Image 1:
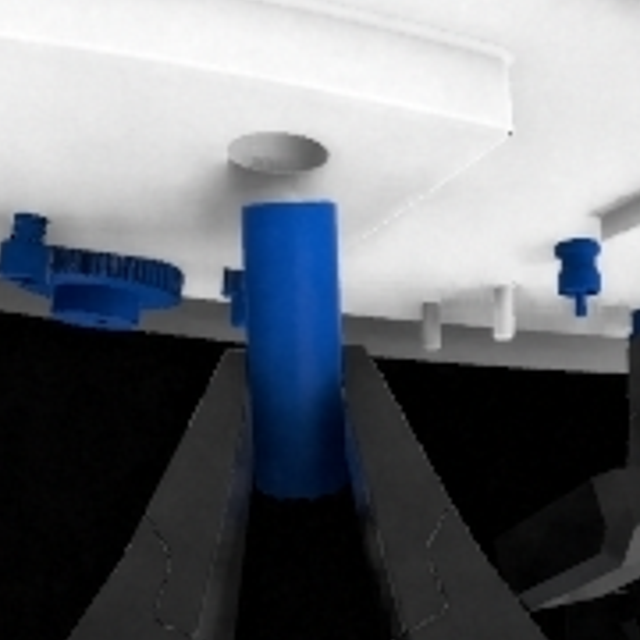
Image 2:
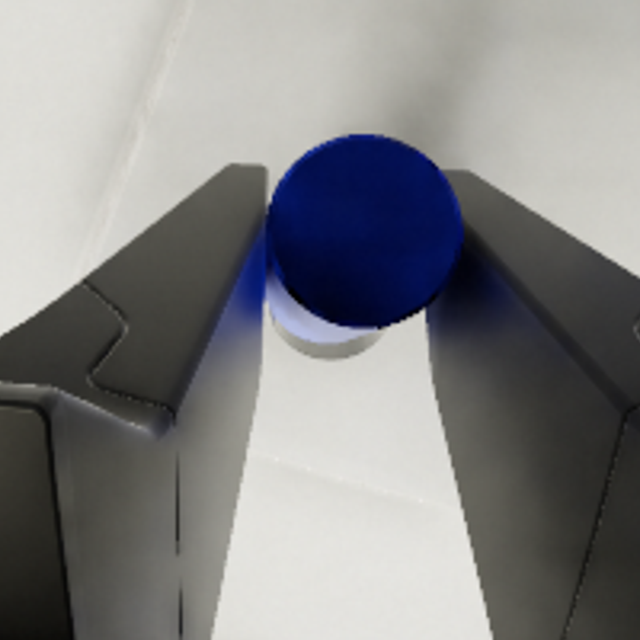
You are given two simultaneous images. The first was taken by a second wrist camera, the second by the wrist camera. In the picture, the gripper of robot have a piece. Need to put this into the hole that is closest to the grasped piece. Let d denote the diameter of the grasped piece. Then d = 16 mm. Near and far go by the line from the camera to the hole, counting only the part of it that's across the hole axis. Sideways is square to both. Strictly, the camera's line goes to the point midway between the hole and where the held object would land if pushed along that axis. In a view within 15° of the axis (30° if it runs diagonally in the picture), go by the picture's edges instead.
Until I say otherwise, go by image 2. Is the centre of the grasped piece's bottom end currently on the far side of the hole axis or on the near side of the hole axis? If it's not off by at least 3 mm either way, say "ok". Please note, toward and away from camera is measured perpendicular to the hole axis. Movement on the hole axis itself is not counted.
Near side
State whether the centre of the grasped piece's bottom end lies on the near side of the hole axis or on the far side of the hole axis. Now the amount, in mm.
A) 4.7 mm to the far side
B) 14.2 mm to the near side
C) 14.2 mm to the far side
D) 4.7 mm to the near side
D
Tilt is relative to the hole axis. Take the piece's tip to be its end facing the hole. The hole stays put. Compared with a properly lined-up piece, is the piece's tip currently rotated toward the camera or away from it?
The tip is rotated 18° away from the camera.
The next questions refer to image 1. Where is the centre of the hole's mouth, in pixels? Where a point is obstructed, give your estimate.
(277, 154)
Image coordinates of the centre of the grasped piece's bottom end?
(288, 203)
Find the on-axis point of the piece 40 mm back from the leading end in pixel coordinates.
(298, 435)
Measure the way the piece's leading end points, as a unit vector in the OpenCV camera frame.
[-0.04, -1.00, 0.00]
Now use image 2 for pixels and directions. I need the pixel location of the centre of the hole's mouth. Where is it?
(334, 298)
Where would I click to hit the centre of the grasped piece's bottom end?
(327, 279)
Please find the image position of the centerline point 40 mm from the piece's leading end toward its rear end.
(355, 242)
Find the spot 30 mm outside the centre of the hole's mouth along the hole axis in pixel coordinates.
(375, 368)
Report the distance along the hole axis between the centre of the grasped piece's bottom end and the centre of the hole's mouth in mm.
6.9 mm
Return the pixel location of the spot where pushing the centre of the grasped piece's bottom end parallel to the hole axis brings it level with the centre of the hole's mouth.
(320, 266)
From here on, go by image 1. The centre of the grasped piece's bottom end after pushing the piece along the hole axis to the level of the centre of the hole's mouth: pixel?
(290, 164)
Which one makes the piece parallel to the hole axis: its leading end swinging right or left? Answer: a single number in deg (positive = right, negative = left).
6
